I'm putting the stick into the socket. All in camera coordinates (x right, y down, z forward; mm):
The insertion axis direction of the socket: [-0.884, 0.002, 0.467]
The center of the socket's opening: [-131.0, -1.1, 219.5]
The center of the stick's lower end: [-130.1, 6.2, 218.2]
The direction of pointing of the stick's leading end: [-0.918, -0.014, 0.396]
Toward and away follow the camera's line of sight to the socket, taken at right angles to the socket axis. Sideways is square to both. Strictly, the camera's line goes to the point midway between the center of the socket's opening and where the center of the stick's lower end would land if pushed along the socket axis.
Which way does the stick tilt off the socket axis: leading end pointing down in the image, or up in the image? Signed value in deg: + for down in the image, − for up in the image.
-1

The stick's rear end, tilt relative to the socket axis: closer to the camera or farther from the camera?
Farther

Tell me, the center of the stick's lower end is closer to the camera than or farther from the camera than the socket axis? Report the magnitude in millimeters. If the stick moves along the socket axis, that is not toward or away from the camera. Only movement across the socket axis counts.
0.6 mm closer

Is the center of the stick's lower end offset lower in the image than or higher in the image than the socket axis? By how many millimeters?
7.2 mm lower
